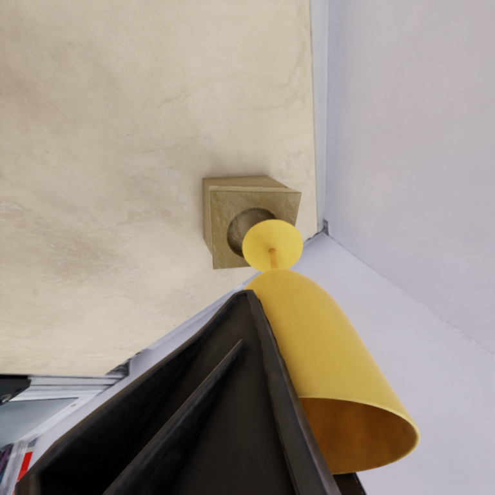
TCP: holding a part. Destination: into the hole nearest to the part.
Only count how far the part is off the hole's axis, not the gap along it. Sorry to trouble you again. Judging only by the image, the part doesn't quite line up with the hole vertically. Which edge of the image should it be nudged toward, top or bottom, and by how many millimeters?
Top, 2.4 mm
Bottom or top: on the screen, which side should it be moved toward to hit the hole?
top
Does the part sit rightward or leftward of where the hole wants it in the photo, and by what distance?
Rightward, 13.6 mm
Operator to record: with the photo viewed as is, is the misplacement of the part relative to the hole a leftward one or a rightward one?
Rightward
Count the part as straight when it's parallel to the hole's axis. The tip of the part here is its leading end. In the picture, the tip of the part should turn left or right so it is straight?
left
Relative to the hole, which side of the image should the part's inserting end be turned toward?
Left
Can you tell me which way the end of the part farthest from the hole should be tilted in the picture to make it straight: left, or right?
Right
